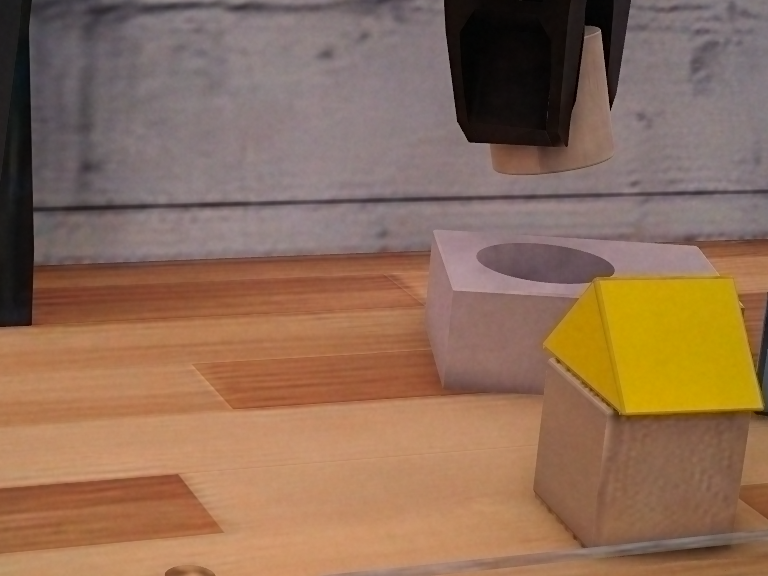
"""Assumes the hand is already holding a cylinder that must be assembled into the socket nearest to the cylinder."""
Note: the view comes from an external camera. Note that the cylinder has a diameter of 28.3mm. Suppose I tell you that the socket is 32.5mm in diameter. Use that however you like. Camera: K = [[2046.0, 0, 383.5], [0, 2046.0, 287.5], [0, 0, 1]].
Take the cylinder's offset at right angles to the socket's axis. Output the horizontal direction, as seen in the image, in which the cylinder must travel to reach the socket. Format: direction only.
right

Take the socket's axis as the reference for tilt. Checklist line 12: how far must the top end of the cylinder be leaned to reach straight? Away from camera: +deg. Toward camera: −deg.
-2°

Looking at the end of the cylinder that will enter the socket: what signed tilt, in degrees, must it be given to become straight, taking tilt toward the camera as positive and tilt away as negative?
-2°

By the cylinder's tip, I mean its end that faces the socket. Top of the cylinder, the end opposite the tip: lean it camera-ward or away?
Camera-ward

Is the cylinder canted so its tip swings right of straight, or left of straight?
Right

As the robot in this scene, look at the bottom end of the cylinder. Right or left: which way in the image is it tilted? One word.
right
